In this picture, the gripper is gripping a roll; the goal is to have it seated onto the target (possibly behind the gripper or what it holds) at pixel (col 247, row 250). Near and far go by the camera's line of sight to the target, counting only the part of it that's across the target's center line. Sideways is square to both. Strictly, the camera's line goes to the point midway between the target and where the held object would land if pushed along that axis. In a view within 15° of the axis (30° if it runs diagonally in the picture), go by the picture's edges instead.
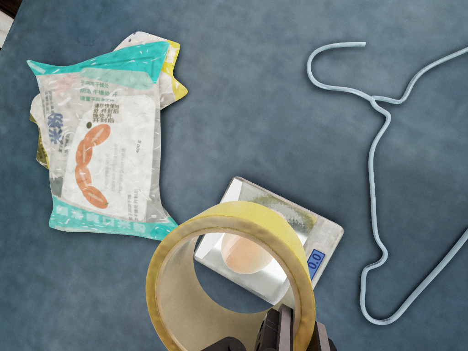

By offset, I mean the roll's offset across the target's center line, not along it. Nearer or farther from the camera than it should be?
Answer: farther
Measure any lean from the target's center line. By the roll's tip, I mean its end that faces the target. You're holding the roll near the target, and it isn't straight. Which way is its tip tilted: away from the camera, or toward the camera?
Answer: toward
